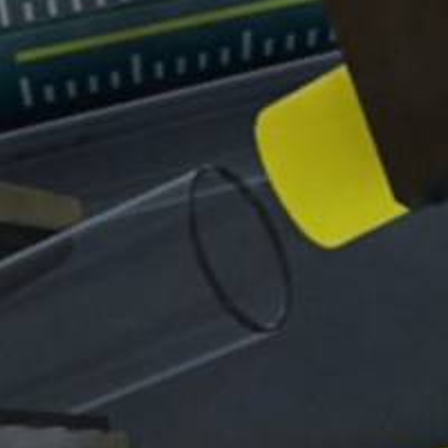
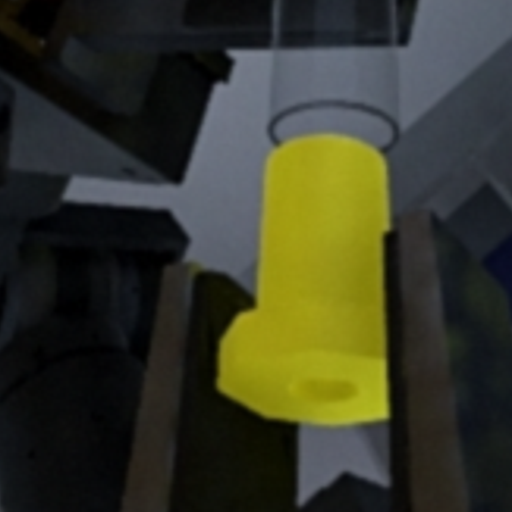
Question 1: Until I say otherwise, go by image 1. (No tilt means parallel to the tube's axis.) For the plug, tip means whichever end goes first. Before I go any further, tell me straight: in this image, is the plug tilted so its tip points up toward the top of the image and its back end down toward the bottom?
No

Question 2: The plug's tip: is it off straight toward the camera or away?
Toward, by 5°.

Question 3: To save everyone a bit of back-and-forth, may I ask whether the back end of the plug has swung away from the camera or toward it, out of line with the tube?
Away

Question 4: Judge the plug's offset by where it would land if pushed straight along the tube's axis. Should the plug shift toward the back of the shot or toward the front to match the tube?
Toward the front

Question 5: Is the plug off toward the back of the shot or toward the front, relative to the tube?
Toward the back

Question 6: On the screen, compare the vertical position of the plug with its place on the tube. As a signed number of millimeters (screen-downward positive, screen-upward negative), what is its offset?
-4 mm

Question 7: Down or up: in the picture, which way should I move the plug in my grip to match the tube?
down
